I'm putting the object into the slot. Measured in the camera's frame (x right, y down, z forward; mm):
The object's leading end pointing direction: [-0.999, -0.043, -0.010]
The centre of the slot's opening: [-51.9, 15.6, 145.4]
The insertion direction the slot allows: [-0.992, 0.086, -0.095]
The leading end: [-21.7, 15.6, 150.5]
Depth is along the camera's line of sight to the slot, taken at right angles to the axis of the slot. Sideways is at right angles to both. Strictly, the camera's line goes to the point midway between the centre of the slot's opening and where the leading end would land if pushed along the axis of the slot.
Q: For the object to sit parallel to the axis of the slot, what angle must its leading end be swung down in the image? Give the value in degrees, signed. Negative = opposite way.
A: 8
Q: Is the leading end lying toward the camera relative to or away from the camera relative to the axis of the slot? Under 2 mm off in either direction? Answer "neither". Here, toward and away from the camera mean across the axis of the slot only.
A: away
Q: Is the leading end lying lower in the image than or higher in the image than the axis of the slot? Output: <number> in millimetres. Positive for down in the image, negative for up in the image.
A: 2.4
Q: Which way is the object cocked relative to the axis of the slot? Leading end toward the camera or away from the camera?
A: away
